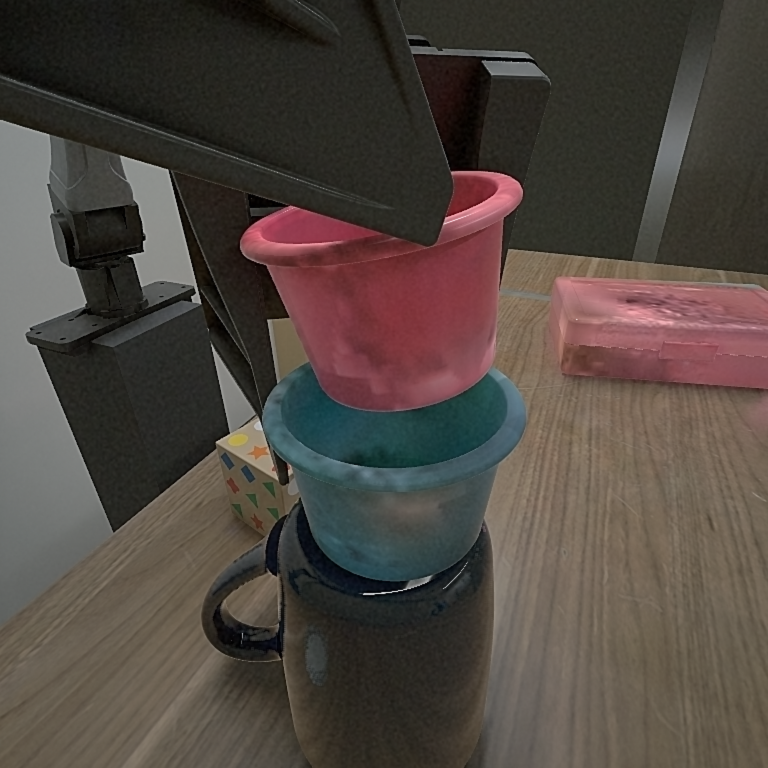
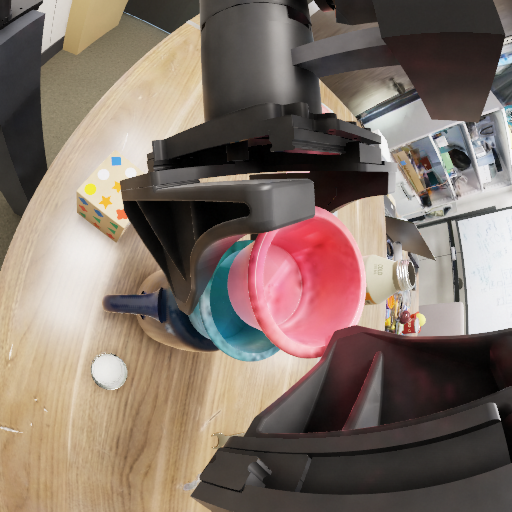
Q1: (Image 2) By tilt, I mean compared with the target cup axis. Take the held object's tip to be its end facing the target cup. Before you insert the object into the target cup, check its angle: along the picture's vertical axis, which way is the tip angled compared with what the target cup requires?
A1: Up

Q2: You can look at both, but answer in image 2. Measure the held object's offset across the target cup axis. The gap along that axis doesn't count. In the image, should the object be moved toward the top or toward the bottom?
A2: Bottom

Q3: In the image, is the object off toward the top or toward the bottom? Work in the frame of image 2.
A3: Top

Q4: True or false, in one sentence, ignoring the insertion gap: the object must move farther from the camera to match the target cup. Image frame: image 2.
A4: False, it must not move farther from the camera.

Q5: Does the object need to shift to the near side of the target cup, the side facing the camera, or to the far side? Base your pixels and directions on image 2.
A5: near

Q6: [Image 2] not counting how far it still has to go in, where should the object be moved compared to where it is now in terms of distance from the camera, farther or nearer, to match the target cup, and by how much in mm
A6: nearer, 3 mm

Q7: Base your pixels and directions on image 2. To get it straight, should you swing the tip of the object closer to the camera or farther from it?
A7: closer

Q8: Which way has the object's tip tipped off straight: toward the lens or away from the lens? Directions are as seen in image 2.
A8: Away from the lens, by 9°.
